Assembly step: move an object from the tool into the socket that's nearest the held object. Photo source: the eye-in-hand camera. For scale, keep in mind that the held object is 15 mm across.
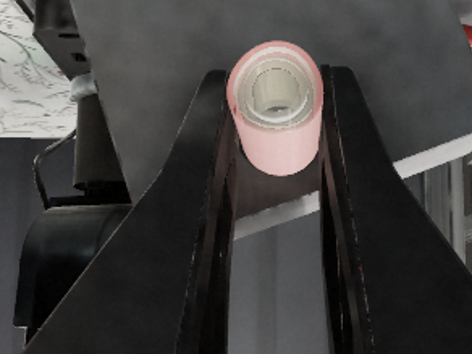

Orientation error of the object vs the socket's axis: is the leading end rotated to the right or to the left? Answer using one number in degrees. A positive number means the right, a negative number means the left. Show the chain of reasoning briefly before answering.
Leading end at [280, 137]
30 mm back along its center line: [276, 95]
If it were straight, that would be at [278, 100]
The difference has a component of 2.2 px to the left
At about 6.37 px/mm, that's 2.2 / 6.37 = 0.3 mm
Its rear end leans asin(0.3 / 30) = 1° that way, so its leading end points to the right
=> 1
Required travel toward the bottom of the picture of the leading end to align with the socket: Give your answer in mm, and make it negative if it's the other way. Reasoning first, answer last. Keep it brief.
Leading end at [280, 137], socket at [280, 125]
Gap along the axis ≈ 1.6 mm
Pushed straight in, it lands at [280, 138]
Its miss has a component of 12.8 px toward the bottom of the picture
Scale that way ≈ 5.08 px/mm
Offset = 12.8 / 5.08 = 2.5 mm
=> -2.5
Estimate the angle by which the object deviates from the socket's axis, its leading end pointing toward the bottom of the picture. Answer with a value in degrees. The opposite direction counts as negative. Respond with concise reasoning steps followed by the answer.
Leading end at [280, 137]
30 mm back along its center line: [276, 95]
If it were straight, that would be at [278, 100]
The difference has a component of 4.6 px toward the top of the picture
At about 6.19 px/mm, that's 4.6 / 6.19 = 0.7 mm
Its rear end leans asin(0.7 / 30) = 1° that way, so its leading end points toward the bottom of the picture
=> 1
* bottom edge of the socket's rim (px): [280, 173]
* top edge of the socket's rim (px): [279, 79]
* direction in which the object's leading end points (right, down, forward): [0.06, 0.28, 0.96]
